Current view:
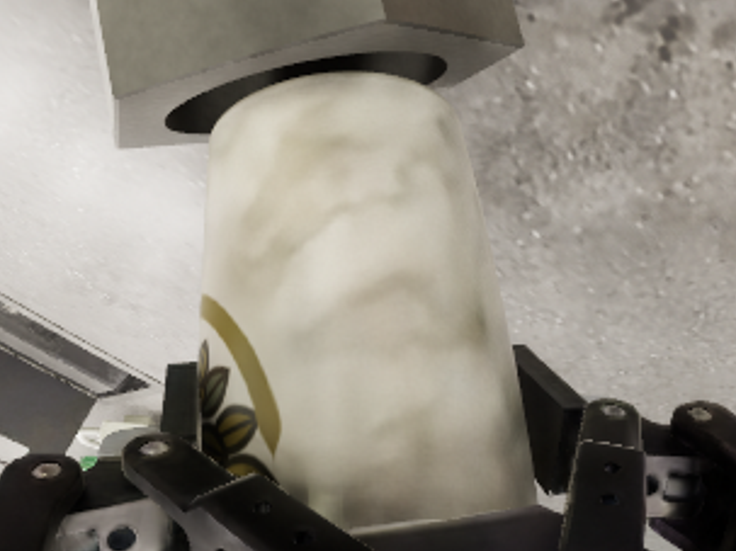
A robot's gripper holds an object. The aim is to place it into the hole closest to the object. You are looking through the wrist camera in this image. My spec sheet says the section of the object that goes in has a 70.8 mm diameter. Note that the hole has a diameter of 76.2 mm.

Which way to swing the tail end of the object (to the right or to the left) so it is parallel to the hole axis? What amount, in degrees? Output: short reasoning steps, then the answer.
Leading end at [333, 132]
50 mm back along its center line: [351, 319]
If it were straight, that would be at [371, 319]
The difference has a component of 19.3 px to the left
At about 3.96 px/mm, that's 19.3 / 3.96 = 4.9 mm
Its tail end leans asin(4.9 / 50) = 6° that way, so its leading end points to the right
Final answer: 6 degrees right

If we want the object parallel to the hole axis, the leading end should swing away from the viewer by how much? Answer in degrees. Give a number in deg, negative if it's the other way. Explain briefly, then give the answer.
If it were straight, the object would be seen about 82° from end-on
It's seen about 63° from end-on
Its tail end leans 82 - 63 = 19° toward the viewer, so its leading end points away from the viewer
Final answer: -19

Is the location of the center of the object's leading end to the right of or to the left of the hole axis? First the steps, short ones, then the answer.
Leading end at [333, 132], hole at [306, 97]
Gap along the axis ≈ 10.8 mm
Pushed straight in, it lands at [325, 93]
Its miss has a component of 18.9 px to the right
Scale that way ≈ 3.77 px/mm
Offset = 18.9 / 3.77 = 5.0 mm
Final answer: Right

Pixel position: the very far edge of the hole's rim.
[313, 120]

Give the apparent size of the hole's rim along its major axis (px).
288

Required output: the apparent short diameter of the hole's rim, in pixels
60

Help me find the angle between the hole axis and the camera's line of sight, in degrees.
78

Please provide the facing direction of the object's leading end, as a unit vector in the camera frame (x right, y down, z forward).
[-0.05, -0.96, 0.26]

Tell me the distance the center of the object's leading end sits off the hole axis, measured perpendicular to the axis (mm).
5.0
